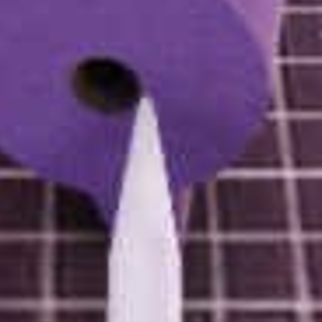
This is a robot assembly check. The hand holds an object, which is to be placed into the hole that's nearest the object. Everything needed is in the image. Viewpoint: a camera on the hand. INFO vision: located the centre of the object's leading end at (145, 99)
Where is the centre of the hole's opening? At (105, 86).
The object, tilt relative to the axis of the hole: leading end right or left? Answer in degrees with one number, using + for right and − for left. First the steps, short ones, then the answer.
Leading end at (145, 99)
10 mm back along its center line: (145, 181)
If it were straight, that would be at (128, 177)
The difference has a component of 17.2 px right
At about 10.85 px/mm, that's 17.2 / 10.85 = 1.6 mm
Its back end leans asin(1.6 / 10) = 9° that way, so its leading end points left
Answer: -9
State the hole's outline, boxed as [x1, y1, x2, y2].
[71, 58, 139, 112]
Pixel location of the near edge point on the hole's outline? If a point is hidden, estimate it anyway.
(111, 59)
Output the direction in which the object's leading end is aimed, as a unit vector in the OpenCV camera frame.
[0.02, -0.90, 0.44]
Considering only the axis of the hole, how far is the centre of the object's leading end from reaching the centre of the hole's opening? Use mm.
0.8 mm
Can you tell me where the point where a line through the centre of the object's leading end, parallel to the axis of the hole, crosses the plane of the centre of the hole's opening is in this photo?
(147, 93)
